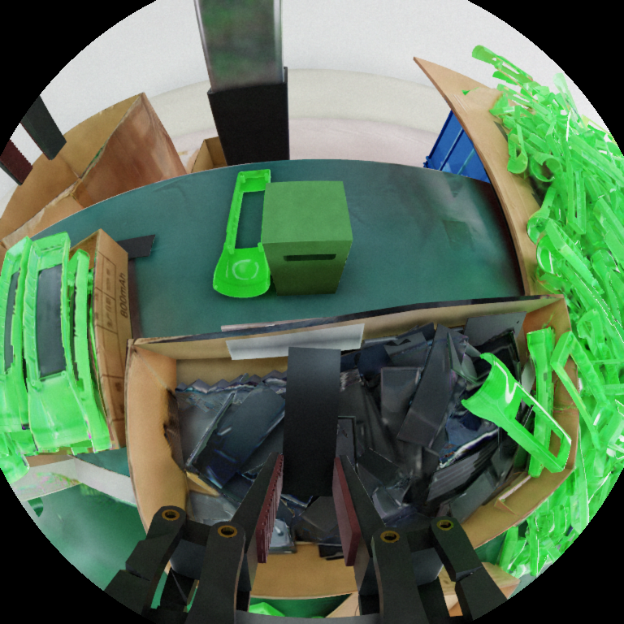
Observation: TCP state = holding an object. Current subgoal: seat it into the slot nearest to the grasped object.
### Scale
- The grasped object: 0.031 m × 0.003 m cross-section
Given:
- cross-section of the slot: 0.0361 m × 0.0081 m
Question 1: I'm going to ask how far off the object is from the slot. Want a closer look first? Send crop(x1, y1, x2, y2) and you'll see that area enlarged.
crop(130, 170, 480, 520)
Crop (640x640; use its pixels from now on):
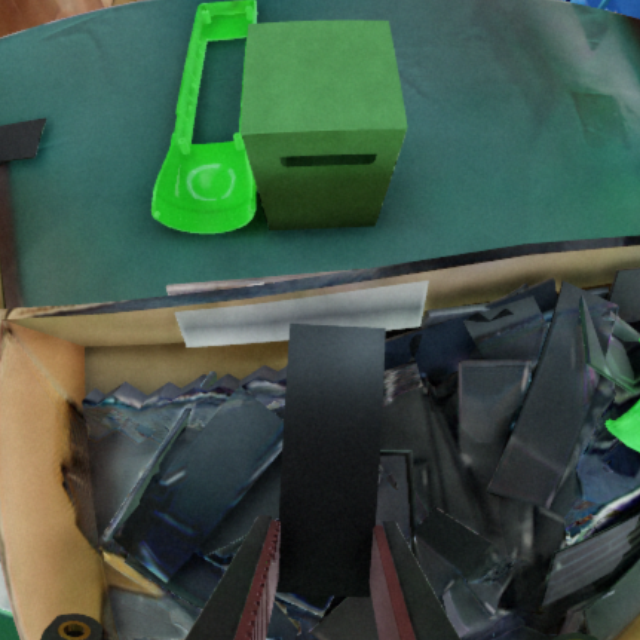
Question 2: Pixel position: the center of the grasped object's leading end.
(337, 326)
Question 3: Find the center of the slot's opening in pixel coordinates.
(328, 160)
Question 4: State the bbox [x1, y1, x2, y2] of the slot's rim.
[280, 153, 376, 167]
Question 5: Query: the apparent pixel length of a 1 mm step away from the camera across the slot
1.3
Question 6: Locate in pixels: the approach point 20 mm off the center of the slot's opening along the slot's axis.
(331, 208)
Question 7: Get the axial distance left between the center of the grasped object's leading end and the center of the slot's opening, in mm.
62.7 mm
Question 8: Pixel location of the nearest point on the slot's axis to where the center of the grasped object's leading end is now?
(337, 327)
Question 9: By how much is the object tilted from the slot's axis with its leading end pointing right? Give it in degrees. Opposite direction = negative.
6
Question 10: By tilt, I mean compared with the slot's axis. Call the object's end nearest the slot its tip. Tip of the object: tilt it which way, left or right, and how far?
6° to the left
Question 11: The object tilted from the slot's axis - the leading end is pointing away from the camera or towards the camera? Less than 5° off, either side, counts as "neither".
neither
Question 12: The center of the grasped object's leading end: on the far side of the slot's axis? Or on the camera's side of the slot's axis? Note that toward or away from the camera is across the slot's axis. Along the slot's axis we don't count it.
Camera's side
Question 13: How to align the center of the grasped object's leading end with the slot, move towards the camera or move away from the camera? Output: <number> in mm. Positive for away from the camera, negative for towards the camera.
2.8
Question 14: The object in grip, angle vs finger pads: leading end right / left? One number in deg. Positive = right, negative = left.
0
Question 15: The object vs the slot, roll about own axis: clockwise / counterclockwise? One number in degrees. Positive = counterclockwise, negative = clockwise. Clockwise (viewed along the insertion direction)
2
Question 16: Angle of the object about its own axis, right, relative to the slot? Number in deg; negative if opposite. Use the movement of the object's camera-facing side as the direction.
-2
